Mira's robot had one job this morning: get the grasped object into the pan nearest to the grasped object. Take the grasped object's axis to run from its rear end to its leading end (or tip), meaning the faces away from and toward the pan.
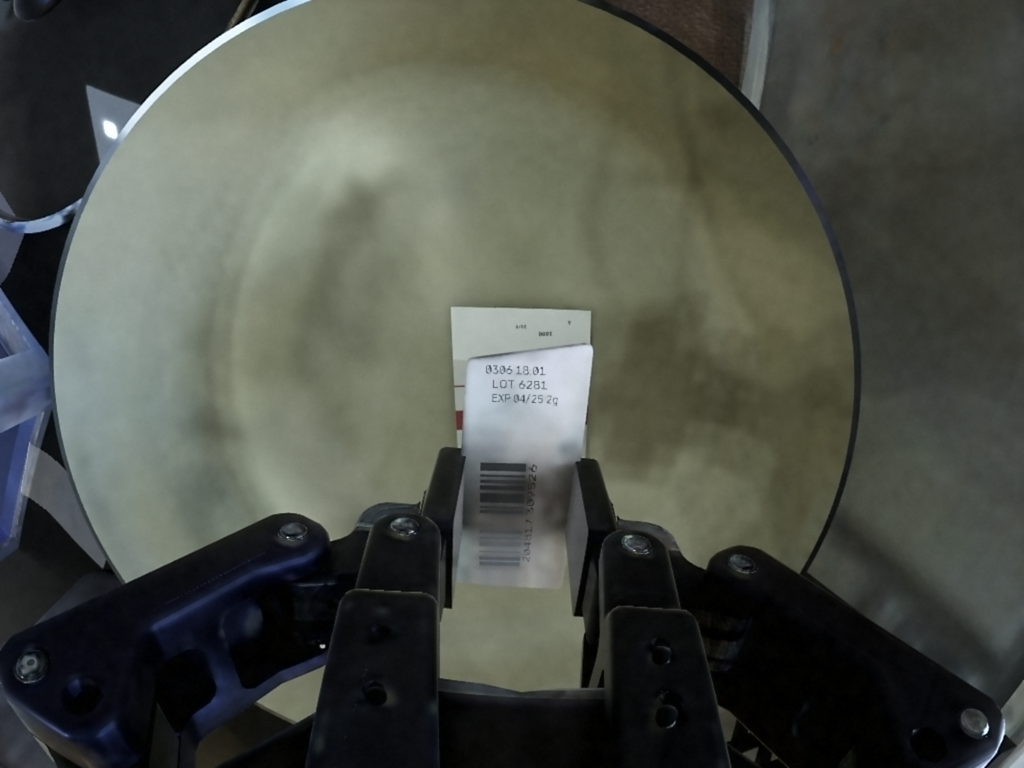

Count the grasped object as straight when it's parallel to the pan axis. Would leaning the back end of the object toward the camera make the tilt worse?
No
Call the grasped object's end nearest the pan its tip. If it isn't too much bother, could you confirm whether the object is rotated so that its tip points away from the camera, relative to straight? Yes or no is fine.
No
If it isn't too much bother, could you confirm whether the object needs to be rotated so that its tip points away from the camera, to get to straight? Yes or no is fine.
Yes
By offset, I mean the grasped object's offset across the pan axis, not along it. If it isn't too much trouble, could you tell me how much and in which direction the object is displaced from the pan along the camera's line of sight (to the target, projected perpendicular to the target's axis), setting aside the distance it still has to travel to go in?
9.6 mm toward the camera
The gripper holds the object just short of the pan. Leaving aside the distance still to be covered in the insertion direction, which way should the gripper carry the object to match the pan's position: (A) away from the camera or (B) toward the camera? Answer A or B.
A
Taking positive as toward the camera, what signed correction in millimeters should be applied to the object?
-9.6 mm
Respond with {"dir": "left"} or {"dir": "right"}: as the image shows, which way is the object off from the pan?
{"dir": "right"}
